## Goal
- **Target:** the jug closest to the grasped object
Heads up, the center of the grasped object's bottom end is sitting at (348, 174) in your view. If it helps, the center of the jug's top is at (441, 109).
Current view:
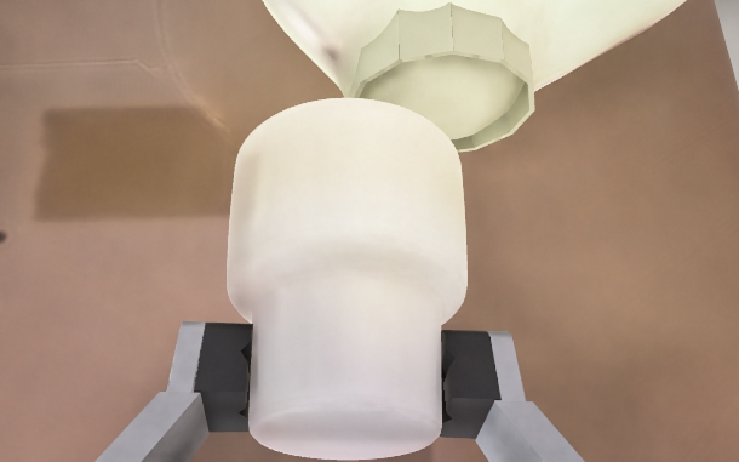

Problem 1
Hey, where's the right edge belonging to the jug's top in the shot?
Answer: (535, 107)
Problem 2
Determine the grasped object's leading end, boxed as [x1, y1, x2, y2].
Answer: [236, 95, 460, 234]
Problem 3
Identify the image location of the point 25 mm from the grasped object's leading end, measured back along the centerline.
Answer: (347, 257)
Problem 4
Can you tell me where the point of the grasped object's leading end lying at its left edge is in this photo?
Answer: (238, 178)
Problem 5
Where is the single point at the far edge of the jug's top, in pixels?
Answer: (436, 155)
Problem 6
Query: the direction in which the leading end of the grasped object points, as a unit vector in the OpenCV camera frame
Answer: [0.01, -0.83, 0.56]
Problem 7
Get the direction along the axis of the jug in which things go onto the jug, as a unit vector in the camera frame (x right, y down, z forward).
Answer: [0.01, -0.92, 0.40]
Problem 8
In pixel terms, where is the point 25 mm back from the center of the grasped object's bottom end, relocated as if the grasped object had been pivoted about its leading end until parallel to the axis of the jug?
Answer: (346, 265)
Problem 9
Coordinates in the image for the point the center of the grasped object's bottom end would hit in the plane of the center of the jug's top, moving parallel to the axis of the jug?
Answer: (349, 102)
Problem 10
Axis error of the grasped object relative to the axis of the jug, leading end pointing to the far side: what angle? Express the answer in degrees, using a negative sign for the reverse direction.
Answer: 10.7
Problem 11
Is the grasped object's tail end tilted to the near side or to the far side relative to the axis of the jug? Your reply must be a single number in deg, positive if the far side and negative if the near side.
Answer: -10.7
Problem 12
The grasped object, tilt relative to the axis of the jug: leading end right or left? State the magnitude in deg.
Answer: 1.1° left
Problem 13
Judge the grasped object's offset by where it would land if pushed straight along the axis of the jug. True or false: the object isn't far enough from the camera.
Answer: True
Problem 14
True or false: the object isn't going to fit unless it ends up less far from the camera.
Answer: False
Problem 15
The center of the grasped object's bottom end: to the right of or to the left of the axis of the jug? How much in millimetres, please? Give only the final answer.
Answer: 25.2 mm left
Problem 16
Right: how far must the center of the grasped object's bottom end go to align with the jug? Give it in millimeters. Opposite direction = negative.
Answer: 25.2
